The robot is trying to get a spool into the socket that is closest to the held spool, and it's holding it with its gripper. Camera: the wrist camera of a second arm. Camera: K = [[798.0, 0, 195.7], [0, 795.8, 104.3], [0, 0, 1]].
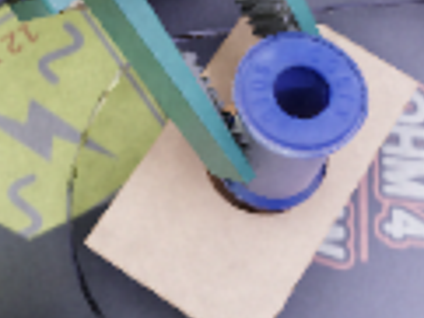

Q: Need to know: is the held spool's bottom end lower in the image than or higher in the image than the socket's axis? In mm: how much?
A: Lower, 2 mm
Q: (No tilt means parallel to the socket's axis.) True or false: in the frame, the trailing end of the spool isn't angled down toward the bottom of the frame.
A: True
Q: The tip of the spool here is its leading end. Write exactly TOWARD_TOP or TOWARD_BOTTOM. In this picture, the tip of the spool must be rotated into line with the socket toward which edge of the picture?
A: TOWARD_TOP
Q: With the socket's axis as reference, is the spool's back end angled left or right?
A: Right
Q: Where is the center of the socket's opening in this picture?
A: (264, 153)
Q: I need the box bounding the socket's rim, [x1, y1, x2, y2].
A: [203, 95, 325, 214]
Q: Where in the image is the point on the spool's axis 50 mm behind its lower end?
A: (301, 96)
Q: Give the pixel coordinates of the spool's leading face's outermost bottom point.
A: (274, 210)
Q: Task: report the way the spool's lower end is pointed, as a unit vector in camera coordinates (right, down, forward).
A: [-0.09, 0.41, 0.91]
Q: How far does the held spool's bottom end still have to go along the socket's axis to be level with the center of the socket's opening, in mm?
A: Can't tell exactly when looking along the axis: about 1 to 31 mm. A look from the side would help.
